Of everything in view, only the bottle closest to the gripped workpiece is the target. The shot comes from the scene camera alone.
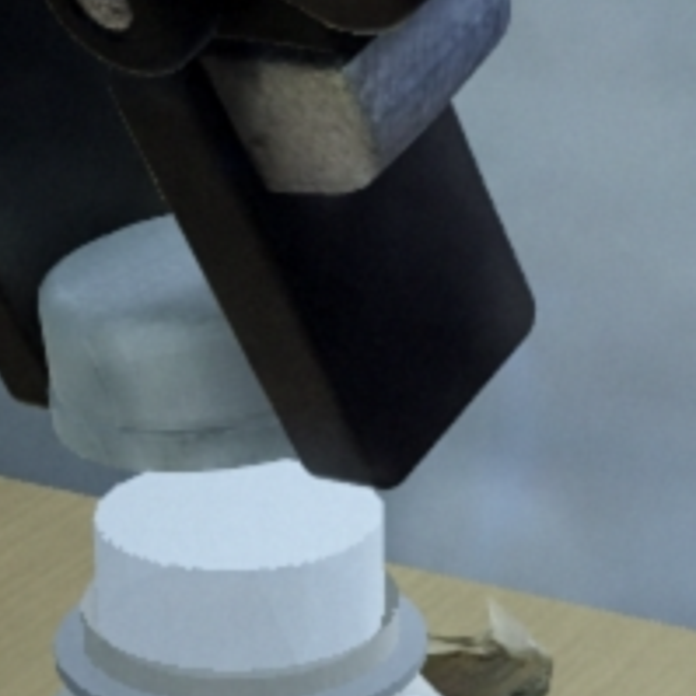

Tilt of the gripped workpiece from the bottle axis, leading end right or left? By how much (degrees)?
Right, 8°
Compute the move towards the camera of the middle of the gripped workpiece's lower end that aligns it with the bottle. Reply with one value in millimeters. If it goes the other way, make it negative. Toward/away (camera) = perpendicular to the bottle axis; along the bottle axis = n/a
1.8
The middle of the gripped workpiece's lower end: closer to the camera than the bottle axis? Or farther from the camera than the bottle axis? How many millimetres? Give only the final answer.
Farther, 1.8 mm
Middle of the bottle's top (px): (240, 509)
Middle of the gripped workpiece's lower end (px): (239, 397)
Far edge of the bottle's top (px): (239, 454)
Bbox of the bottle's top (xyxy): [94, 454, 383, 570]
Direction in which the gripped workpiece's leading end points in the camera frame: [0.09, 0.91, 0.41]
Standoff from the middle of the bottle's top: 8.7 mm
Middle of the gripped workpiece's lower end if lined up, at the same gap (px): (238, 405)
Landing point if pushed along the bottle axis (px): (241, 500)
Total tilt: 8°
